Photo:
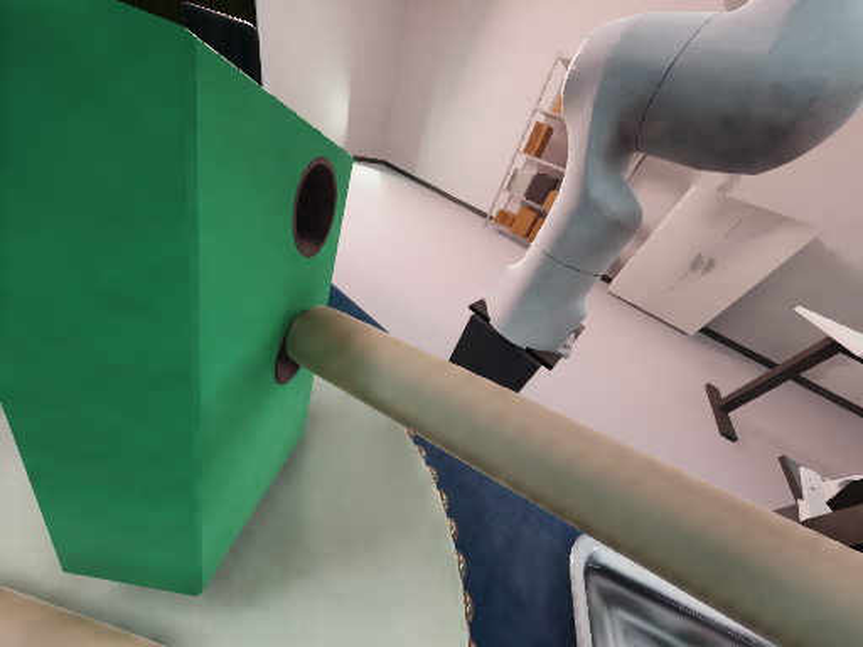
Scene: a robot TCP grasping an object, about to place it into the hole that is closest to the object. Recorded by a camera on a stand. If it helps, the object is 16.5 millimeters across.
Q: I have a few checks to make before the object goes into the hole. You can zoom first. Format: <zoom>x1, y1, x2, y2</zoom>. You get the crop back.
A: <zoom>220, 210, 480, 470</zoom>
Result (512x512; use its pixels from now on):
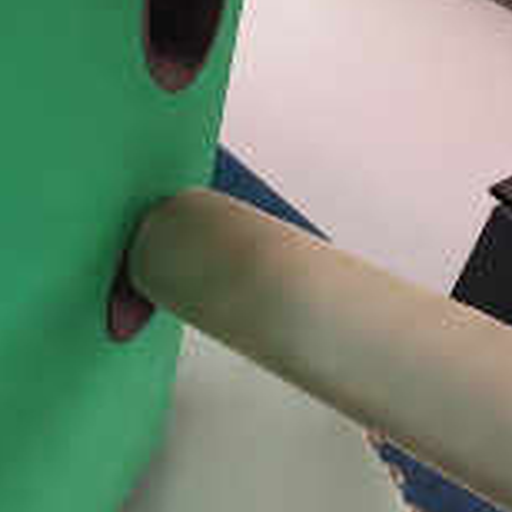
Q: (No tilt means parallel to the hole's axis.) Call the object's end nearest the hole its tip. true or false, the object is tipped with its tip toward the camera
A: false
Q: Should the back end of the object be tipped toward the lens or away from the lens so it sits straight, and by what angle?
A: Away from the lens, 23°
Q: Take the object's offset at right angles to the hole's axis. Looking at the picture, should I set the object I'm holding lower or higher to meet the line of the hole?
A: lower
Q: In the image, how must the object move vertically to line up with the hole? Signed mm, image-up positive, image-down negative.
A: -5 mm
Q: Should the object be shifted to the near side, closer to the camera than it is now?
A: No
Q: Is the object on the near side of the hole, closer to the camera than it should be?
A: Yes
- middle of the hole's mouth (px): [151, 267]
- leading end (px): [172, 237]
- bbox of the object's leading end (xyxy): [120, 185, 214, 288]
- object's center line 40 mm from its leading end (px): [437, 376]
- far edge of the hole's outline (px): [172, 271]
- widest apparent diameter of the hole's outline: 141 px
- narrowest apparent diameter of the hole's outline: 49 px
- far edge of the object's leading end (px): [204, 252]
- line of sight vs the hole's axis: 71 degrees
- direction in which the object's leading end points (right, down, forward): [-0.87, -0.37, 0.32]
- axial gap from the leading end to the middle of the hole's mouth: 3 mm
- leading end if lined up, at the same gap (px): [172, 273]
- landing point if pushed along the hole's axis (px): [150, 231]
